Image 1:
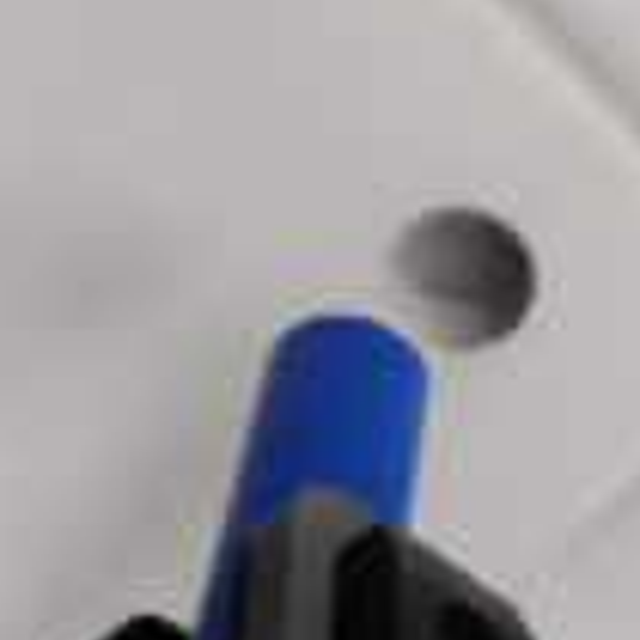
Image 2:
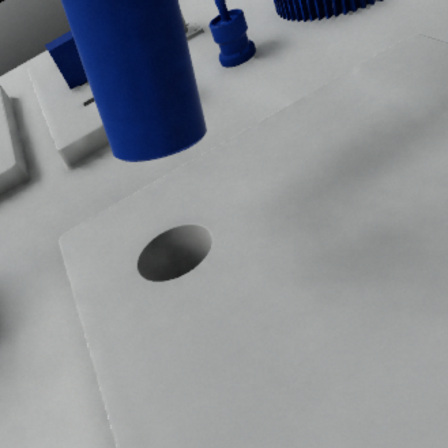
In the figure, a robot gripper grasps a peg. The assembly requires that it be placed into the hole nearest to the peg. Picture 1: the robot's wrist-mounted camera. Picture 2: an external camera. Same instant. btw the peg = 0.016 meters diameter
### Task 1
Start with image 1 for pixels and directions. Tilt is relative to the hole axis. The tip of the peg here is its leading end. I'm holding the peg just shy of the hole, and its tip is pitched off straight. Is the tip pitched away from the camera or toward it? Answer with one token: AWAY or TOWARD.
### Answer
TOWARD
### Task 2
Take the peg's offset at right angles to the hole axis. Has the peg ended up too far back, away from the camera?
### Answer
Yes
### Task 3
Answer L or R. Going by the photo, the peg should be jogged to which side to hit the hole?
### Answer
R
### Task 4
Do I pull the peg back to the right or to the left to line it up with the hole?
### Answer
right
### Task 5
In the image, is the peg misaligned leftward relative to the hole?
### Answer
Yes
